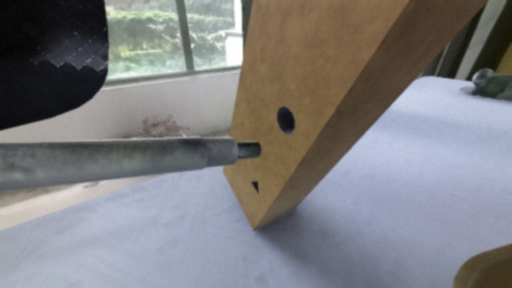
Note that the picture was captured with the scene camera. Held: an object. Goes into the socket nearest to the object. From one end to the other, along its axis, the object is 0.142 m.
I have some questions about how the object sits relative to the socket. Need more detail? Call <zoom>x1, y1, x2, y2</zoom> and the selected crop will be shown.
<zoom>120, 50, 310, 240</zoom>
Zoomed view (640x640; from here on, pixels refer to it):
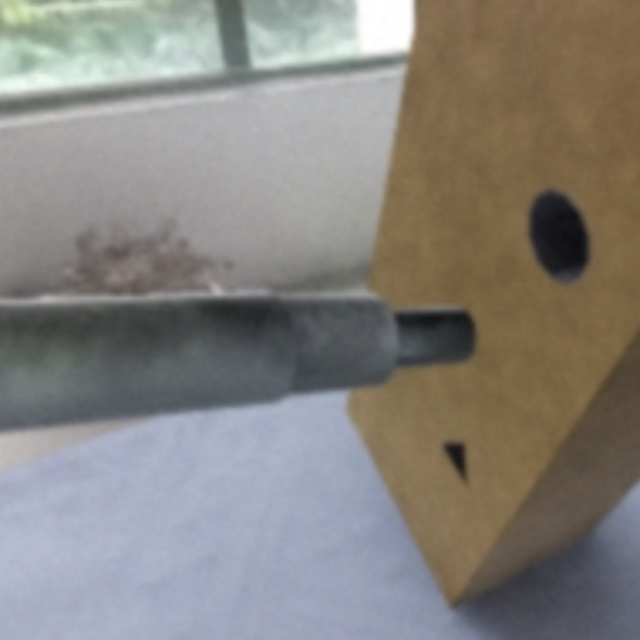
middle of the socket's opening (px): [557, 237]
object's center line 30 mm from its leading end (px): [162, 353]
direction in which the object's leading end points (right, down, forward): [0.80, -0.03, 0.60]
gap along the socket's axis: 0.0147 m
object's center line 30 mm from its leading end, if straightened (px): [167, 436]
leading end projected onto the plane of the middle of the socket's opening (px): [567, 297]
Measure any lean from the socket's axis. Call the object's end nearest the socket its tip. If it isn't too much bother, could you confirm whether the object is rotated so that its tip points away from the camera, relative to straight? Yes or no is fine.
Yes
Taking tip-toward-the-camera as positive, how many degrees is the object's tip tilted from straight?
-10.5 degrees
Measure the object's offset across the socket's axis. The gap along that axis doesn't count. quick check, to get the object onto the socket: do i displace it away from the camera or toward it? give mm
toward the camera, 1.8 mm
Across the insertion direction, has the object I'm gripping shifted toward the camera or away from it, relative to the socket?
It has shifted away from the camera.
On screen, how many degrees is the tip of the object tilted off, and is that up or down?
13.0°, down
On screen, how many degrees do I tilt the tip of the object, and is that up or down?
13.0°, up
